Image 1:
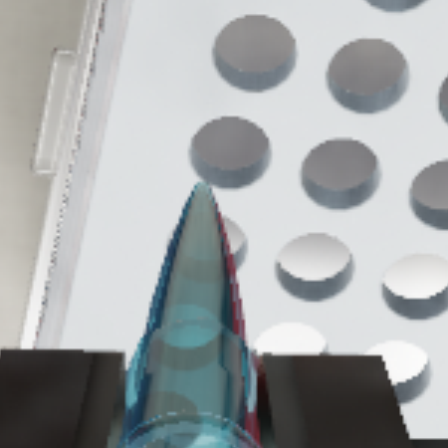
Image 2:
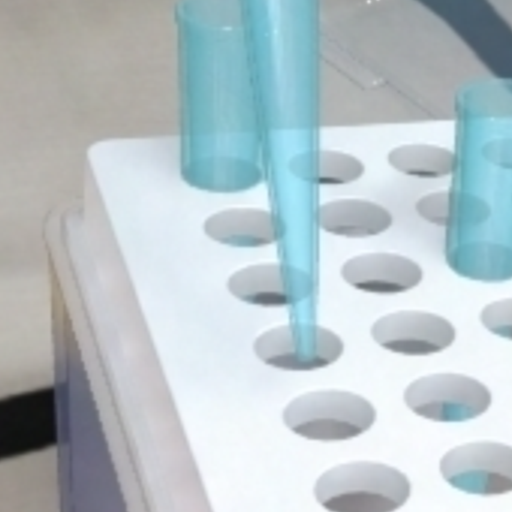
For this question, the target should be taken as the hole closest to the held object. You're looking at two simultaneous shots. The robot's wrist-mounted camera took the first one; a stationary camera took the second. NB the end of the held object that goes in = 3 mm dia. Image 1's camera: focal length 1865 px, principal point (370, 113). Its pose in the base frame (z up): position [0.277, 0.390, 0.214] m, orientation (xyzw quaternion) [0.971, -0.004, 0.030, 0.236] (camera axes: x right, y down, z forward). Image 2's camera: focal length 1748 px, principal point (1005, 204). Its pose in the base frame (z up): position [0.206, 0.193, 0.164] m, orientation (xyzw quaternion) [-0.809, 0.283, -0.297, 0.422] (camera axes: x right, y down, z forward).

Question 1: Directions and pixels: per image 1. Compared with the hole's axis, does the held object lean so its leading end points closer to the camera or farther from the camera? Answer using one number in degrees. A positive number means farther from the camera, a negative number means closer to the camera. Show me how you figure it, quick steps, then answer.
If it were straight, the held object would be seen about 30° from end-on
It's seen about 13° from end-on
Its back end leans 30 - 13 = 17° closer to the camera, so its leading end points farther from the camera
Answer: 17
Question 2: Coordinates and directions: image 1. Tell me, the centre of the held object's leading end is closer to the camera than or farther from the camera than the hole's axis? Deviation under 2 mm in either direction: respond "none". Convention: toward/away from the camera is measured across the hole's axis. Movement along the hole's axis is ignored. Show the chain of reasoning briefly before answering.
Image 1: leading end at (202, 188), hole at (230, 153)
Image 2: leading end at (306, 357), hole at (329, 412)
Let g be the gap along the axis, d the offset away from image 1's camera, and s the offset to the right in image 1
s ≈ -2.5 mm
In image 1 it looks 3.2 mm out along the axis: 0.48 g + 0.88 d + 0.01 s = 3.2
In image 2 it looks 4.7 mm out along the axis: 0.79 g - 0.54 d + 0.29 s = 4.7
Solving: g = 6.8 mm, d = -0.1 mm
Answer: none
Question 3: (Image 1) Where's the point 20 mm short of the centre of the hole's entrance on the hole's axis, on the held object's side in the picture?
(228, 267)
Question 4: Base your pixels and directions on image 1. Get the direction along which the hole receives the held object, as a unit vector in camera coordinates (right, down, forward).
[-0.06, -0.46, 0.89]
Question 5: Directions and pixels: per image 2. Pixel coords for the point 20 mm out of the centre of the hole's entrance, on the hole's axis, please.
(343, 222)
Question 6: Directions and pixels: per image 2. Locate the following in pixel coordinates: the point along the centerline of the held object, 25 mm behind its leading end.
(284, 74)
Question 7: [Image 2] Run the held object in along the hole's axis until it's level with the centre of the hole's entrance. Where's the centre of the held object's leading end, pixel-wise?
(302, 419)
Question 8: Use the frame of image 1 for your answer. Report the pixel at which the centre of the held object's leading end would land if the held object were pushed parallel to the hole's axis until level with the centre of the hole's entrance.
(204, 152)
